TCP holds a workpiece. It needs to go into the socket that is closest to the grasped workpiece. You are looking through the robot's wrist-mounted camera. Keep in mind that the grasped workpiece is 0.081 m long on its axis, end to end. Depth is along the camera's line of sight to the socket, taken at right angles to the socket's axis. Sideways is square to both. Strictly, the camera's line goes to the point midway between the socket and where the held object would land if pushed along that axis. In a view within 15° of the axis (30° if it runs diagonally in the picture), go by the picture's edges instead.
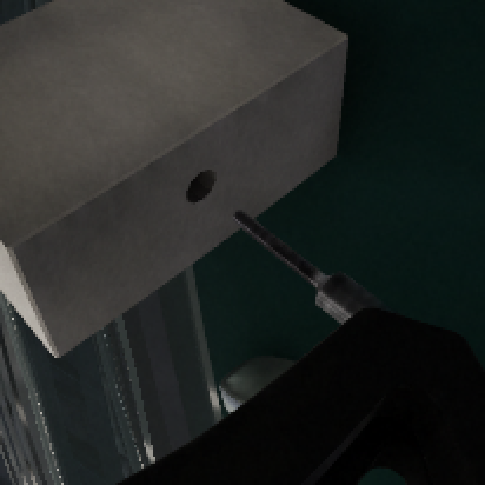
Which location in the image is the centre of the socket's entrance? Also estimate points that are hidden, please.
(201, 186)
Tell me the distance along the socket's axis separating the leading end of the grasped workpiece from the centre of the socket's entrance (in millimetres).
9 mm
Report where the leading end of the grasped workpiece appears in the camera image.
(235, 214)
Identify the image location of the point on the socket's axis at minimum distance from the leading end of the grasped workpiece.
(241, 218)
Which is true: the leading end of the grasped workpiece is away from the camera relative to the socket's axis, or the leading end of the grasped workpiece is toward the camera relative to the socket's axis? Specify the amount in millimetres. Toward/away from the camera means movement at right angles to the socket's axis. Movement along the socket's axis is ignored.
Toward, 2 mm
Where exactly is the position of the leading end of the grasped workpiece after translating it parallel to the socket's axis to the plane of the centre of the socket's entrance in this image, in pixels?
(194, 181)
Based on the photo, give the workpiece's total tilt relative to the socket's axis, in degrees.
1°
